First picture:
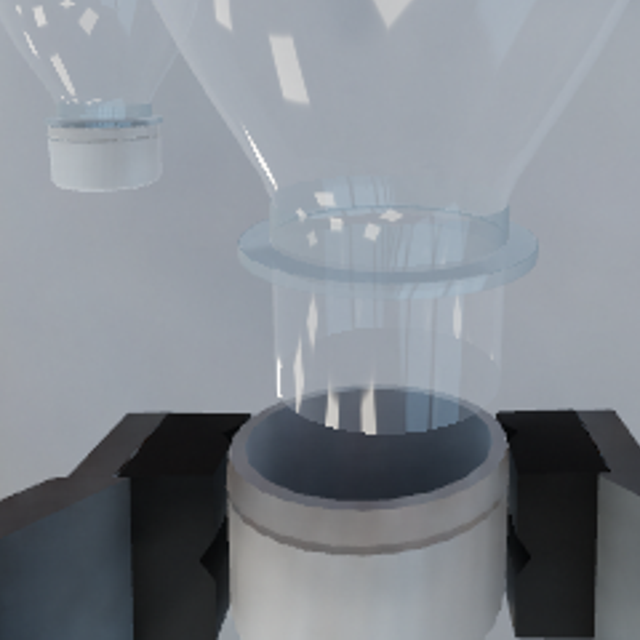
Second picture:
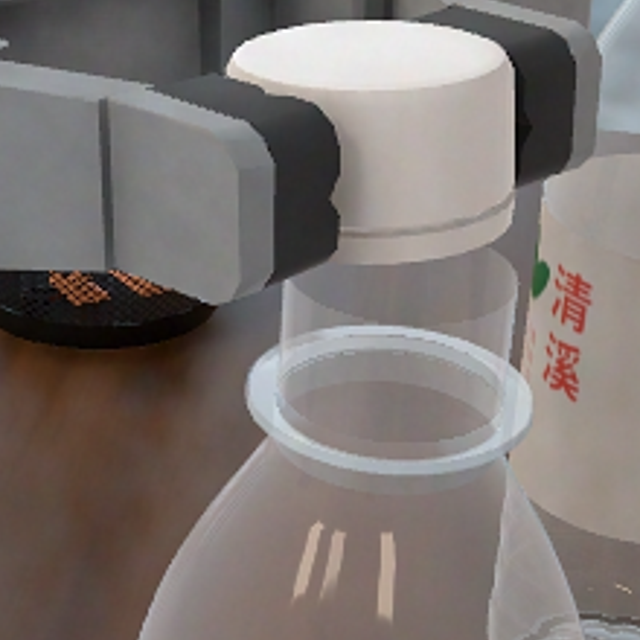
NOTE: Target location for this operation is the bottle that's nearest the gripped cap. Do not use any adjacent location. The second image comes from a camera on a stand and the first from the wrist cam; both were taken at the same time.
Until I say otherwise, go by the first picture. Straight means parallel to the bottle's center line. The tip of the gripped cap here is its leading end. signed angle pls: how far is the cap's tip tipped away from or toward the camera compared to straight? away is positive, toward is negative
+7.1°
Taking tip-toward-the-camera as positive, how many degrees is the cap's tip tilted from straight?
-7.1 degrees
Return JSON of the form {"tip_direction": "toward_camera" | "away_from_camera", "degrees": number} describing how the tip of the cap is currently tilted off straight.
{"tip_direction": "away_from_camera", "degrees": 7.1}
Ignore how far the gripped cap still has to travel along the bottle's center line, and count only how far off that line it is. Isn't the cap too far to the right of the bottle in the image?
No
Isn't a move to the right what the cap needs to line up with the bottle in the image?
Yes
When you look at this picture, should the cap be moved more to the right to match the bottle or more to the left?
right
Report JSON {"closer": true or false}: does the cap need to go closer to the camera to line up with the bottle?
{"closer": false}
